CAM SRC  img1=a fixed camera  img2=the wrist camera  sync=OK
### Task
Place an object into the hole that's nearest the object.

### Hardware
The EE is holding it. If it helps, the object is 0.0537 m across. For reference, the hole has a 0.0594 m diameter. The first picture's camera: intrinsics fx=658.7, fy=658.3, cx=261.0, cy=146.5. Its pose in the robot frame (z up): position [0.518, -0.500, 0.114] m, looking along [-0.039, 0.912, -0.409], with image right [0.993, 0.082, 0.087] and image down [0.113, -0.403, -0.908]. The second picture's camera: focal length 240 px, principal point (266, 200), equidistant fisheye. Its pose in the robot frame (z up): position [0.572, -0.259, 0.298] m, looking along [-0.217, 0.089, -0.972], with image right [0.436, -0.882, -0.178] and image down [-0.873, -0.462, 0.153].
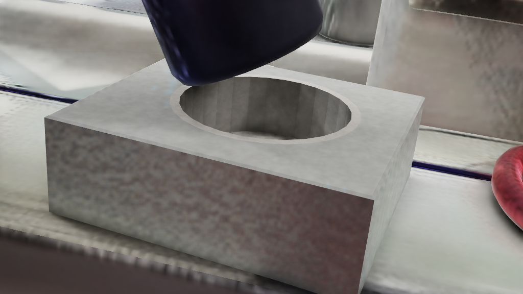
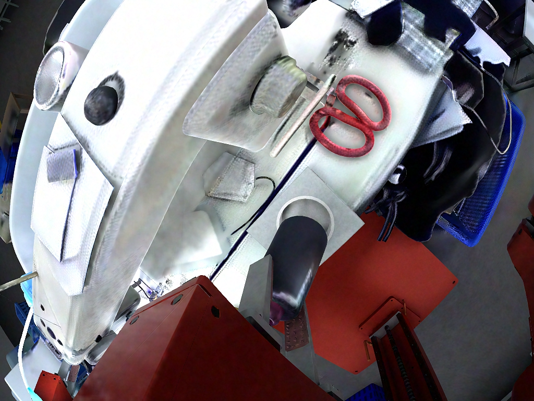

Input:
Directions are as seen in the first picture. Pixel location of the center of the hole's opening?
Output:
(265, 104)
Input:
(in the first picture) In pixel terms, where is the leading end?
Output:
(251, 53)
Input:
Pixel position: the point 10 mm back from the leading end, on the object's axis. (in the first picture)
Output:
(239, 25)
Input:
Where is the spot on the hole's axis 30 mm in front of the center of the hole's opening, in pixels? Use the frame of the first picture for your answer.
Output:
(274, 19)
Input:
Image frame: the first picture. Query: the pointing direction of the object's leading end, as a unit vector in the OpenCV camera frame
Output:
[0.37, 0.87, 0.33]
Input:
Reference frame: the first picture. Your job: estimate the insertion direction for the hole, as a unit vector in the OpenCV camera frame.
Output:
[-0.09, 0.91, 0.41]
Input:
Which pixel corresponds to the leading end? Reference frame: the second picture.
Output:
(303, 234)
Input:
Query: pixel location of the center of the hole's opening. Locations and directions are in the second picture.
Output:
(305, 224)
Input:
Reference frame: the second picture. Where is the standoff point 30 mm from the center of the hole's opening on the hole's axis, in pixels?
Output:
(304, 232)
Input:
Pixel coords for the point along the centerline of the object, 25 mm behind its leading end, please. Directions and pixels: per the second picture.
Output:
(296, 250)
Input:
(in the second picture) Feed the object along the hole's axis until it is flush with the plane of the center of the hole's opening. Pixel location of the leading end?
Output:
(303, 230)
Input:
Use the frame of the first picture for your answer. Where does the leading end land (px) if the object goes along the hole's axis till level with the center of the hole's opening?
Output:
(246, 104)
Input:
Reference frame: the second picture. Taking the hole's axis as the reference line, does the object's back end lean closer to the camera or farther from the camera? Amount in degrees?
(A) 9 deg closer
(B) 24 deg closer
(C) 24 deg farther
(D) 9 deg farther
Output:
C
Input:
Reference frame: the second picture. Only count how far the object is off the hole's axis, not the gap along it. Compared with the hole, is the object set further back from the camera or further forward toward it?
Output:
Further back
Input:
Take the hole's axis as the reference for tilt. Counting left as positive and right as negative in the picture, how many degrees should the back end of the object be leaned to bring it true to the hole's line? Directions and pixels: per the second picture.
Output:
-11°
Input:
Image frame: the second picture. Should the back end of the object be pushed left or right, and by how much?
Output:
Right, 11°
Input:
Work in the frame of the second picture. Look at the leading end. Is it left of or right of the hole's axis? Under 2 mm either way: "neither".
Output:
neither
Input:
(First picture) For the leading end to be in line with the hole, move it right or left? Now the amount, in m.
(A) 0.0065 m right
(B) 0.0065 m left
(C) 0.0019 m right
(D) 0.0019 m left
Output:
A
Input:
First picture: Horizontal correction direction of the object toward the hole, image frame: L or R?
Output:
R
